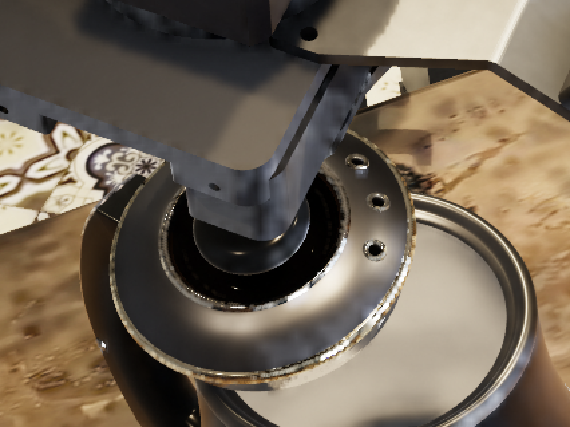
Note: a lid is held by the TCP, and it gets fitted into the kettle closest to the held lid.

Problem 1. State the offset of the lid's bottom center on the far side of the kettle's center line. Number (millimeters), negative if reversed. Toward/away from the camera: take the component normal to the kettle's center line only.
8.8
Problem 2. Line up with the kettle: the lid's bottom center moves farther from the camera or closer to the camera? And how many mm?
8.8 mm closer
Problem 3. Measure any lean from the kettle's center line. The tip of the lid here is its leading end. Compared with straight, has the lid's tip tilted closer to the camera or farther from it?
Farther from the camera.
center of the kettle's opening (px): [359, 311]
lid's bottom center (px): [273, 272]
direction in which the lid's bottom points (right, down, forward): [0.21, 0.58, 0.79]
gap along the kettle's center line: 12.2 mm
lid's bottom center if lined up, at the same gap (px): [353, 280]
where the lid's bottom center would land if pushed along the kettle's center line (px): [281, 303]
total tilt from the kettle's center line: 10.0°
